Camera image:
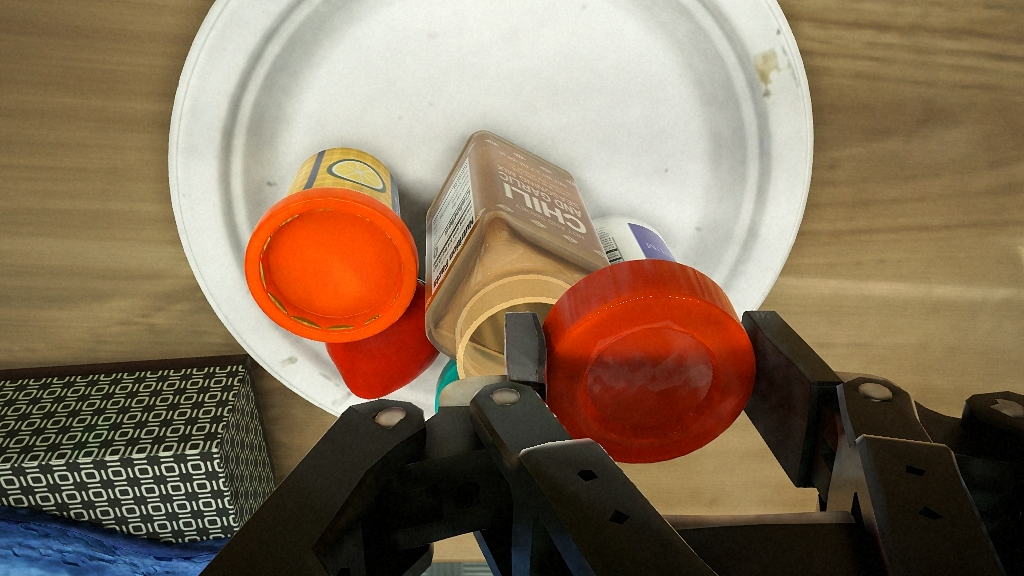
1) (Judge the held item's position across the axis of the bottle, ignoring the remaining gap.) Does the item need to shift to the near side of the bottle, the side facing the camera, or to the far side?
far

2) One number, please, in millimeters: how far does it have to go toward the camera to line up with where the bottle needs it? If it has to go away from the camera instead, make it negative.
-9.3 mm

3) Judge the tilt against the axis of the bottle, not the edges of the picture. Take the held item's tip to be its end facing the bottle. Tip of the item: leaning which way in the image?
Right

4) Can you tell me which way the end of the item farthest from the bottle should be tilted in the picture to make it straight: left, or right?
Right

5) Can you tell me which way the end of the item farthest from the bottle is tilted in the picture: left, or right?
Left

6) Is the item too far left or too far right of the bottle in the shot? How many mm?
Right, 24.7 mm

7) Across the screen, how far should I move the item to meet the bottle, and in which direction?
24.7 mm to the left
